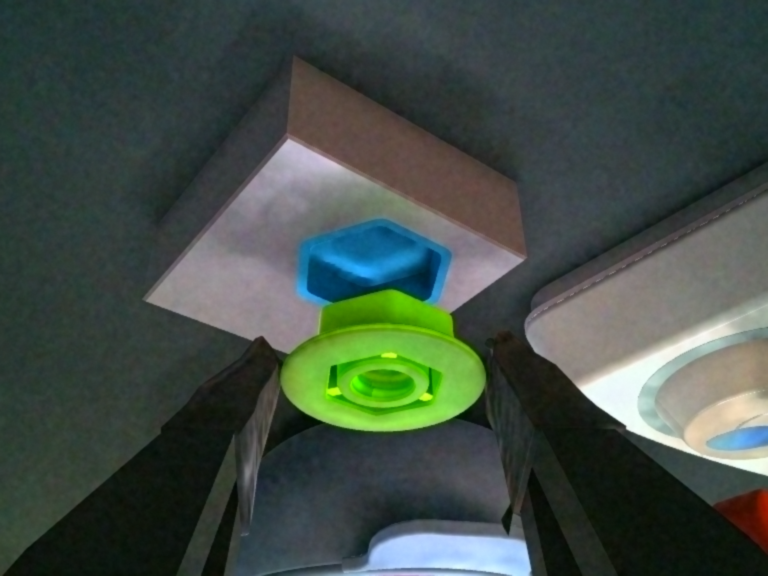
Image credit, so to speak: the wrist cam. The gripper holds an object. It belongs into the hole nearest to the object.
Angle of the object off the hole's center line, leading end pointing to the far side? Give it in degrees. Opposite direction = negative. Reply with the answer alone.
-1

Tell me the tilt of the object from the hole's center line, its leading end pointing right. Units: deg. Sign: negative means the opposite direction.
+1

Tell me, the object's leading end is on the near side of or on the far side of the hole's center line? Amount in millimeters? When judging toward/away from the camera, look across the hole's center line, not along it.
Far side, 2.7 mm

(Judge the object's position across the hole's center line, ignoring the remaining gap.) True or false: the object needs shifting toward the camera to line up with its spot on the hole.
True
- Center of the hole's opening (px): [372, 273]
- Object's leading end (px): [383, 330]
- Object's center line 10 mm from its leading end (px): [383, 376]
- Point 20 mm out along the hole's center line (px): [372, 362]
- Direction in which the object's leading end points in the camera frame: [0.00, -0.81, 0.59]
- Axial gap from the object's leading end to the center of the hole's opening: 11.4 mm
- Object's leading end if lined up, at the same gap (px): [372, 322]
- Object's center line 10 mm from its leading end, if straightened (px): [383, 376]
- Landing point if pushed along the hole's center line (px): [382, 282]
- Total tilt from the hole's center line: 1 degree
